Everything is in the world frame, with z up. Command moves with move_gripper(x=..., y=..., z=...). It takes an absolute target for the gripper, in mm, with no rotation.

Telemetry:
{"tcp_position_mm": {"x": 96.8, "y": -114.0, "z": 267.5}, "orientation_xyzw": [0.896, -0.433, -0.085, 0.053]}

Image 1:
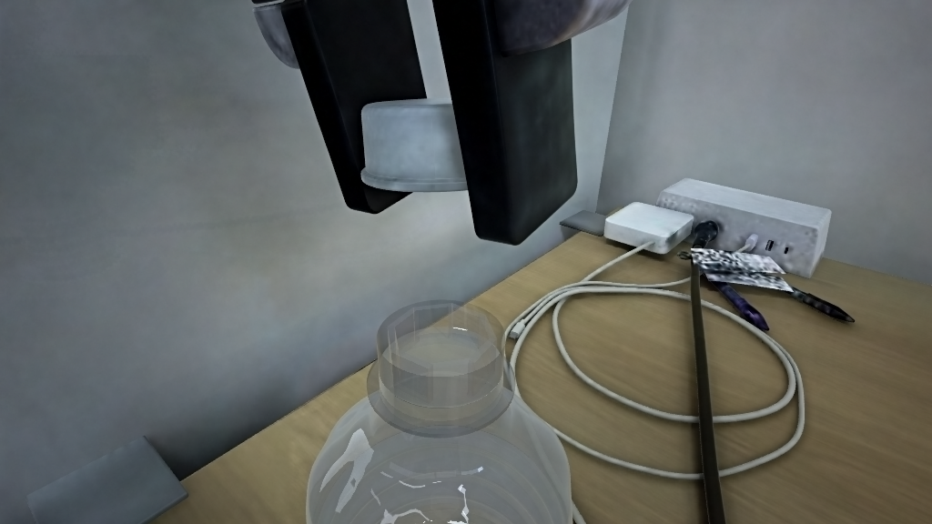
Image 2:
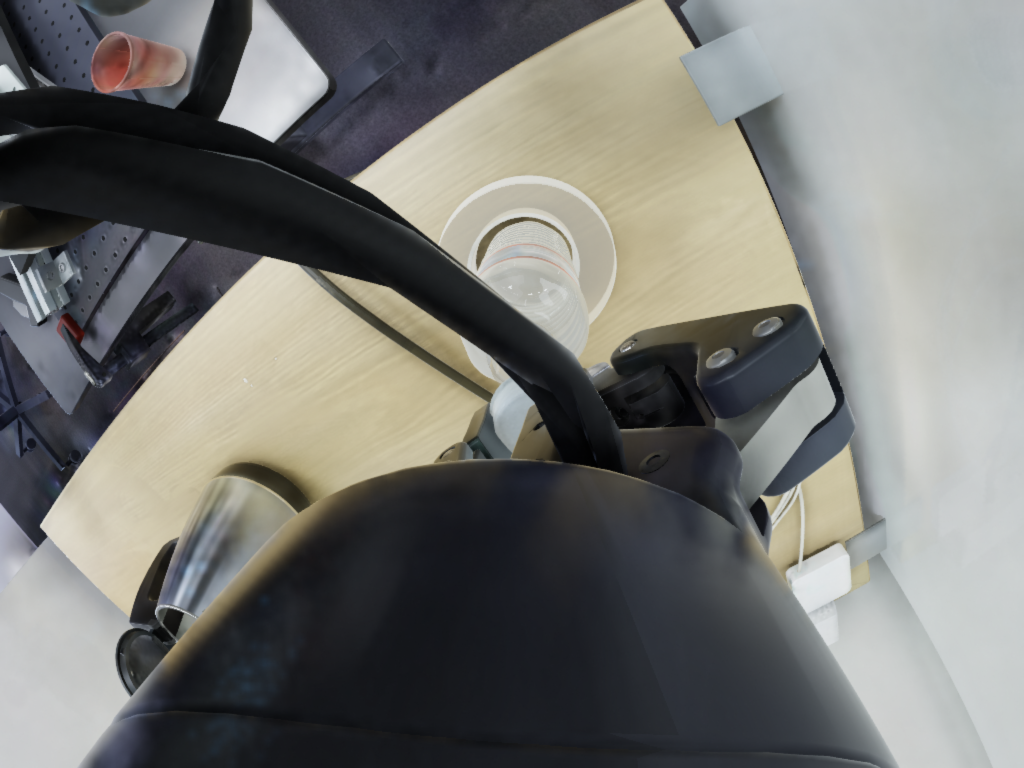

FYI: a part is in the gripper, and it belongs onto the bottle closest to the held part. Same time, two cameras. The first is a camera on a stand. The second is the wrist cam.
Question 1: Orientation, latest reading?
[0.896, -0.433, -0.085, 0.053]
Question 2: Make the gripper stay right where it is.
move_gripper(x=96.8, y=-114.0, z=267.5)
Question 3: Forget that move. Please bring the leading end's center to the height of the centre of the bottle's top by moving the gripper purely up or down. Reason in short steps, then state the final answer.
Now at {"x": 96.8, "y": -114.0, "z": 267.5}
Move by {"x": 0.0, "y": 0.0, "z": -30.7}
x: 96.8 + 0.0 = 96.8
y: -114.0 + 0.0 = -114.0
z: 267.5 - 30.7 = 236.8
Answer: move_gripper(x=96.8, y=-114.0, z=236.8)
